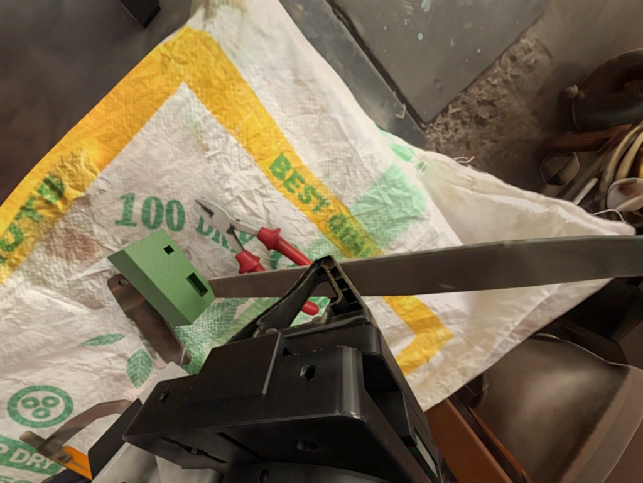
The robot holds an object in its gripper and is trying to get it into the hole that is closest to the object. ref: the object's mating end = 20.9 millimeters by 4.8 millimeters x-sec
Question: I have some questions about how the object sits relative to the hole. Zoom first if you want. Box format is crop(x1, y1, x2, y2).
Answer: crop(150, 230, 270, 350)
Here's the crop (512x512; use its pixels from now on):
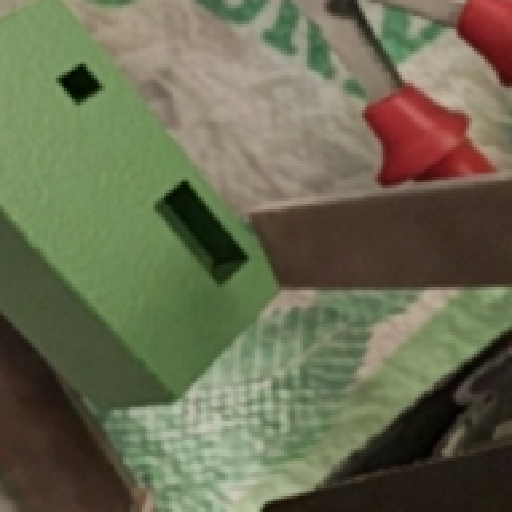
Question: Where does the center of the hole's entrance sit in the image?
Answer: (202, 233)
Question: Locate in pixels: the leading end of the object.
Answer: (270, 247)
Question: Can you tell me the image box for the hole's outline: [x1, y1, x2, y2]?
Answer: [151, 178, 250, 288]
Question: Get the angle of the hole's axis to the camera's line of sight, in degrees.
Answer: 33°
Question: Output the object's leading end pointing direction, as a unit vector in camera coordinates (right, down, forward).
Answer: [-0.83, 0.16, 0.54]
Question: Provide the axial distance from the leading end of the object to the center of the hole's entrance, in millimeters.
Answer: 24.6 mm
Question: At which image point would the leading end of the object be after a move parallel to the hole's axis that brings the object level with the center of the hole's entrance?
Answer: (206, 261)
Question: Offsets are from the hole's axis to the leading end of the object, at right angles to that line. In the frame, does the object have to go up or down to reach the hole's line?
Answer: It has to go up in the frame.
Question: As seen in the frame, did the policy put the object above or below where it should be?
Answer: Below
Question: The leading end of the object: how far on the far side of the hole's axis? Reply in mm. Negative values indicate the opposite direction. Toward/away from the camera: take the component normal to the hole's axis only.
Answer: -0.4
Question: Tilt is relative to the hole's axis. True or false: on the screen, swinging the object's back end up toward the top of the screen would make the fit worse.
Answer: False
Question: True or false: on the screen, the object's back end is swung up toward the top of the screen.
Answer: False
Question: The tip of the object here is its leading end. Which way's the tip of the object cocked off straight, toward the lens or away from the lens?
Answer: Away
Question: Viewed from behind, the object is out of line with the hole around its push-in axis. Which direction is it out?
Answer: Clockwise
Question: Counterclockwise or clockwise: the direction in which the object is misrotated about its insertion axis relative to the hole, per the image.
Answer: clockwise
